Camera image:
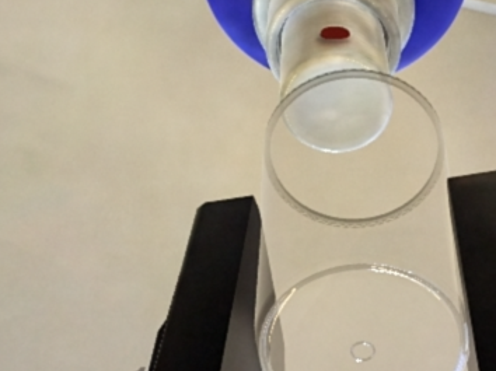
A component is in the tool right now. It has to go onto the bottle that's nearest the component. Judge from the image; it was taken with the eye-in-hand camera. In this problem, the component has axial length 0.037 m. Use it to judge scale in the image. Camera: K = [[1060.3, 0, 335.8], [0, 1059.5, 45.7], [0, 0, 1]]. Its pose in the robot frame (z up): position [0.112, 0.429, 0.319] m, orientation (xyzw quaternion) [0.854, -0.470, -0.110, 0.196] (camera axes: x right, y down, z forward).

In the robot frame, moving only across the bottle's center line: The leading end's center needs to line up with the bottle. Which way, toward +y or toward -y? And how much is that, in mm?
+y, 0.8 mm

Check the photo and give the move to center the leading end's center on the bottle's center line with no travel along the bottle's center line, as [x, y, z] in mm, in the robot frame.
[-3.0, 0.8, 0.0]

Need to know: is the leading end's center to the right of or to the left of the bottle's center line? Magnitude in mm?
right, 2.3 mm

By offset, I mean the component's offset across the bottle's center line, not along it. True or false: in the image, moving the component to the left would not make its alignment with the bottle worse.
True

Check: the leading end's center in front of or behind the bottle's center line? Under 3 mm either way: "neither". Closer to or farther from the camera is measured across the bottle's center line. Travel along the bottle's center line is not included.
neither

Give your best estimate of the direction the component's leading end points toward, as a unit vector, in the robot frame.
[-0.01, 0.01, -1.00]

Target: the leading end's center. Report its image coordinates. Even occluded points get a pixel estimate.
x=354, y=149

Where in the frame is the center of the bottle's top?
x=336, y=106

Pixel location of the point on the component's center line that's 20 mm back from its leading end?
x=358, y=244

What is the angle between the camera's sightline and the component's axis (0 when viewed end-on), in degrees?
31°

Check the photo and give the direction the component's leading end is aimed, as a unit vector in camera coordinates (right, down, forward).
[-0.01, -0.44, 0.90]

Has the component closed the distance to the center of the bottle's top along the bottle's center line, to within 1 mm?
no

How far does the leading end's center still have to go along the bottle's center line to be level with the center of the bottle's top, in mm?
14.8 mm

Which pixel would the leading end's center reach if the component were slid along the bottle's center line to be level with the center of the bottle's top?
x=352, y=93
